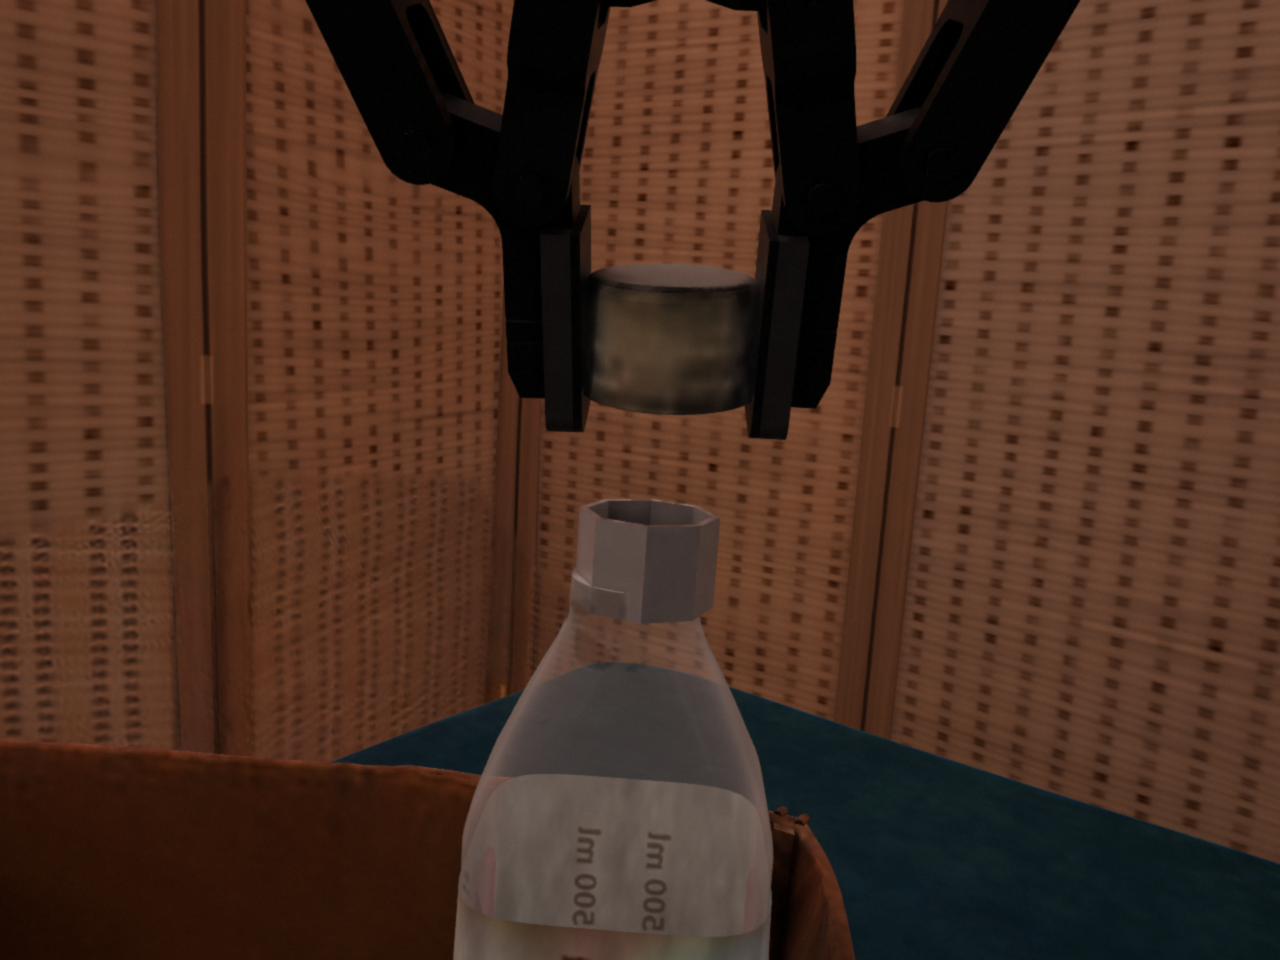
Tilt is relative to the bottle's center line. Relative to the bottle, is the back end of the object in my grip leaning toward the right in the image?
No
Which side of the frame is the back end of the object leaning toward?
Left
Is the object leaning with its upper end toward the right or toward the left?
Its upper end is leaning toward the left.
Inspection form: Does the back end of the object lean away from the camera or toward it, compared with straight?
The back end leans 10° toward the camera.
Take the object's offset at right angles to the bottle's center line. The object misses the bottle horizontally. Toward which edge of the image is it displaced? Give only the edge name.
right
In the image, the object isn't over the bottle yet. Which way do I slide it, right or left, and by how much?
Left, 2.1 mm
